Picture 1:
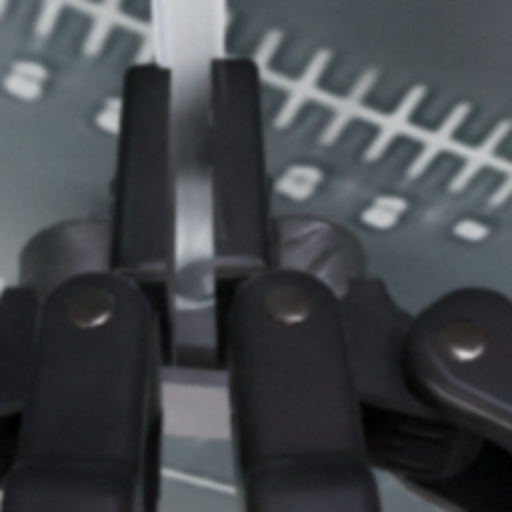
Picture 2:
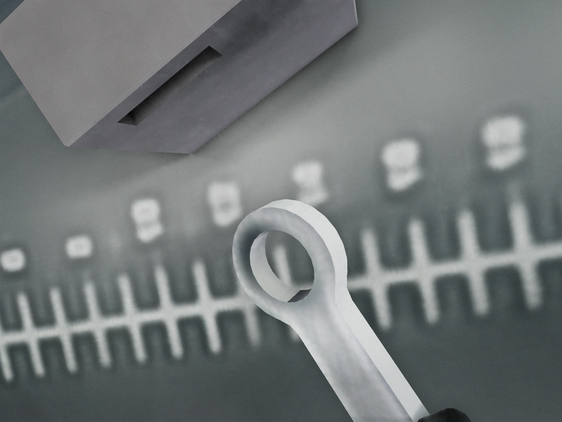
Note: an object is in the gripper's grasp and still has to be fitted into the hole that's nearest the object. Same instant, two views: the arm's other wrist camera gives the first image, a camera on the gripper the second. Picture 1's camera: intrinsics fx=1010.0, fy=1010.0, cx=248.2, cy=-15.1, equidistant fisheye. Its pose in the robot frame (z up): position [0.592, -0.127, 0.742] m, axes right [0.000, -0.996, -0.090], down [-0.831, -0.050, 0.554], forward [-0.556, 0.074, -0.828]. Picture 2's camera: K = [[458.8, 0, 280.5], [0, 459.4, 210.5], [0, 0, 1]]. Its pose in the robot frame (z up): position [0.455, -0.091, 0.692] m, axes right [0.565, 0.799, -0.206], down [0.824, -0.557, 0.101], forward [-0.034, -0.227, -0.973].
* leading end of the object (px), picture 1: x=197, y=299
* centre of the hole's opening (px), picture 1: x=208, y=358
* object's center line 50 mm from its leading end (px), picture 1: x=189, y=86
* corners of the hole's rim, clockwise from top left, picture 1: x=166, y=343, x=253, y=350, x=251, y=373, x=161, y=365
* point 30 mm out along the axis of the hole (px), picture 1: x=203, y=259
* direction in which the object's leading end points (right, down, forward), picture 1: [-0.01, 0.82, 0.57]
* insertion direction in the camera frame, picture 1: [0.00, 0.83, 0.56]
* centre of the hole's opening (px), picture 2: x=170, y=88
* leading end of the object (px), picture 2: x=256, y=210
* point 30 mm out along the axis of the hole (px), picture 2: x=287, y=259
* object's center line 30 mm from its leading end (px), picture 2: x=378, y=396
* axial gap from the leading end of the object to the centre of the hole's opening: 21.9 mm
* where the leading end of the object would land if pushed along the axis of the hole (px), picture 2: x=167, y=81
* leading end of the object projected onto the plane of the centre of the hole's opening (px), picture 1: x=201, y=368
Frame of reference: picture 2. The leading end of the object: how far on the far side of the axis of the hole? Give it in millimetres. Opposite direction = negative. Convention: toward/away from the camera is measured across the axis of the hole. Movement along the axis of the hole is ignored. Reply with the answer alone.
-2.7
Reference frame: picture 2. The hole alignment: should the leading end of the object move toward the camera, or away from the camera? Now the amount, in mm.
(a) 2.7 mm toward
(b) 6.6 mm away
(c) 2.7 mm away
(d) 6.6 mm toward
c
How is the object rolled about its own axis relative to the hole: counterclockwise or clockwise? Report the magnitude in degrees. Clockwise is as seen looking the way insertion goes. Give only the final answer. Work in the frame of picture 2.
counterclockwise, 21°
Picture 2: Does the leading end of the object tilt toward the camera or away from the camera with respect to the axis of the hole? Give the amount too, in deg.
away, 1°
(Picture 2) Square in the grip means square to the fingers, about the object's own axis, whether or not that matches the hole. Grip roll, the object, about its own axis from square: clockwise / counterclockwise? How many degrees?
counterclockwise, 14°
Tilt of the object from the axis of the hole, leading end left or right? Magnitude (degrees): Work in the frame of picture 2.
right, 1°
